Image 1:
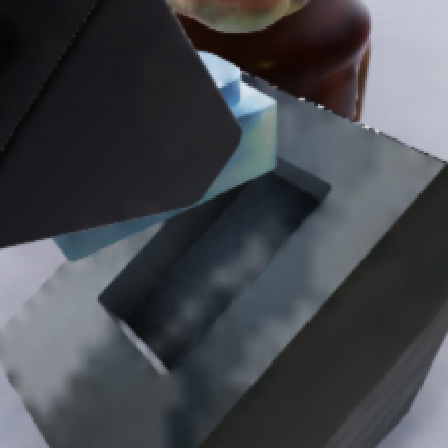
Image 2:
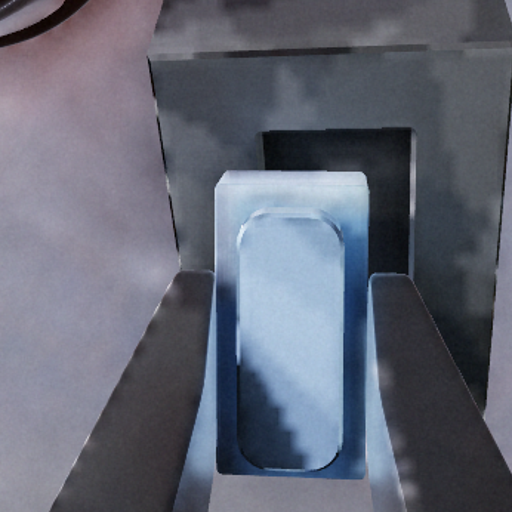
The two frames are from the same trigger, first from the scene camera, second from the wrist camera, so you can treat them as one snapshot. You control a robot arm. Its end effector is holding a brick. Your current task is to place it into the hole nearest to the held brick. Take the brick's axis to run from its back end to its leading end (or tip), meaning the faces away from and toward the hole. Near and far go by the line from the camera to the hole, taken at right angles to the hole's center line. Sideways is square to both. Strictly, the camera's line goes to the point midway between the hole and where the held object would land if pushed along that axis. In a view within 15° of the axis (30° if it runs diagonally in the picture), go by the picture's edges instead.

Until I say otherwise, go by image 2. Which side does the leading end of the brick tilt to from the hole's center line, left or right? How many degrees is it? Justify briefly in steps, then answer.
Leading end at [293, 308]
10 mm back along its center line: [290, 333]
If it were straight, that would be at [290, 374]
The difference has a component of 0.0 px left
At about 9.54 px/mm, that's 0.0 / 9.54 = 0.0 mm
Its back end leans asin(0.0 / 10) = 0° that way
Final answer: 0 degrees
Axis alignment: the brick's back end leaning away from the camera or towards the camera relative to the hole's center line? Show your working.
If it were straight, the brick would be seen about 44° from end-on
It's seen about 15° from end-on
Its back end leans 44 - 15 = 29° towards the camera, so its leading end points away from the camera
Final answer: towards
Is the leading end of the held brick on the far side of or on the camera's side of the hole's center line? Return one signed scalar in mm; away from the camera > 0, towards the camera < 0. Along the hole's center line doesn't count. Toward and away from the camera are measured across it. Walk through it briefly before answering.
Image 2: leading end at [293, 308], hole at [338, 243]
Image 1: leading end at [149, 183], hole at [207, 246]
Let g be the gap along the axis, d the offset away from image 2's camera, and s the offset to the right in image 2
s ≈ -5.1 mm
In image 2 it looks 7.4 mm out along the axis: 0.64 g + 0.77 d + 0.02 s = 7.4
In image 1 it looks -0.1 mm across the axis (right is positive): -1.0 d + 0.07 s = -0.1
Solving: g = 12.0 mm, d = -0.3 mm
Final answer: -0.3
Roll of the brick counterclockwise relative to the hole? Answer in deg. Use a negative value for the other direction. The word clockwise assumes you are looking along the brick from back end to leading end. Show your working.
Across its leading end, its midline runs from [223, 306] to [364, 309]
Matched to the hole, that would run from [223, 309] to [364, 307]
So it's rolled about 2° clockwise
Final answer: -2
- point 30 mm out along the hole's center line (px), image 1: [91, 118]
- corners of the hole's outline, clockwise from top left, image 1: [244, 137], [334, 187], [164, 377], [95, 299]
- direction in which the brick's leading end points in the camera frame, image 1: [0.10, 0.81, 0.57]
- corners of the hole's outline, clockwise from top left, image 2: [254, 131], [416, 127], [412, 341], [272, 341]
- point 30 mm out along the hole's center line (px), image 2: [339, 439]
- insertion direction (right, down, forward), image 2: [0.10, -0.57, 0.81]
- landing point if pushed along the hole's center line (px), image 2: [296, 240]
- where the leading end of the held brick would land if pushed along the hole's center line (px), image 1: [188, 226]
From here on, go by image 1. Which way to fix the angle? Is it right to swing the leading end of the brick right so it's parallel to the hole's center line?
yes
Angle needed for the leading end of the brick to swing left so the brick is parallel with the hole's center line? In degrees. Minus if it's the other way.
-29
